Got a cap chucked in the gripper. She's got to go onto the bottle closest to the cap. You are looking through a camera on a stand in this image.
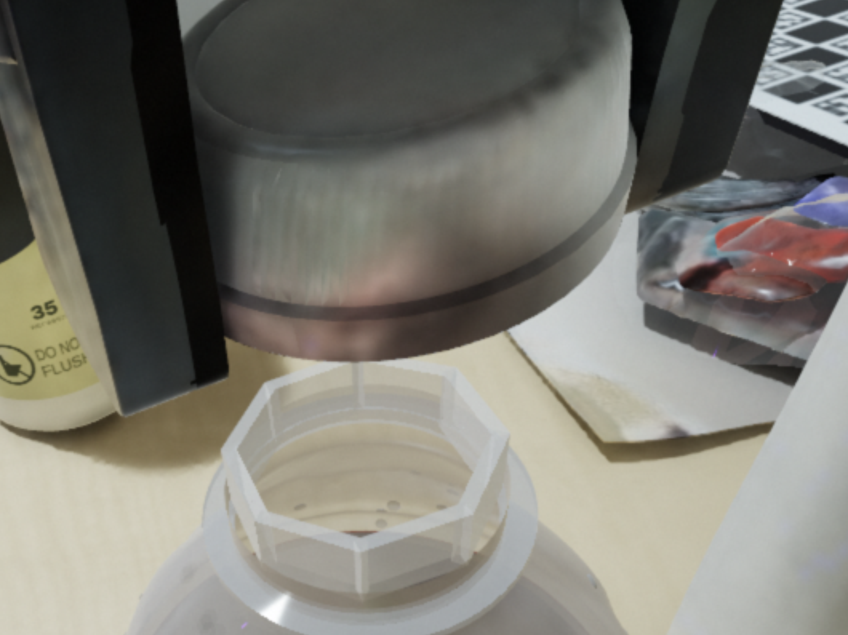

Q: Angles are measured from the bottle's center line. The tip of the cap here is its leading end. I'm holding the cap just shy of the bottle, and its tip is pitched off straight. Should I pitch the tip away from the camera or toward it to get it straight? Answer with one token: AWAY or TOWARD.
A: TOWARD
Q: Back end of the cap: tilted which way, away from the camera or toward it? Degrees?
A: Toward the camera, 2°
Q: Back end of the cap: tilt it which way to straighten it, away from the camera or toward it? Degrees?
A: Away from the camera, 2°
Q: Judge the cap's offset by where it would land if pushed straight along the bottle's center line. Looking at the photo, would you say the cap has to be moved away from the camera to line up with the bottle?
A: Yes
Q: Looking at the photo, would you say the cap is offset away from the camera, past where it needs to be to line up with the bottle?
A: No
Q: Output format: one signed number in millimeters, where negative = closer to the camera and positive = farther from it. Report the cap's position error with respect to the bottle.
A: -2.0
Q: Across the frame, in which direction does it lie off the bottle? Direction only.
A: right
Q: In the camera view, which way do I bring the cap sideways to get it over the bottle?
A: To the left
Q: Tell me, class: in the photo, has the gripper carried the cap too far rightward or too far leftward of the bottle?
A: It has carried it too far rightward.
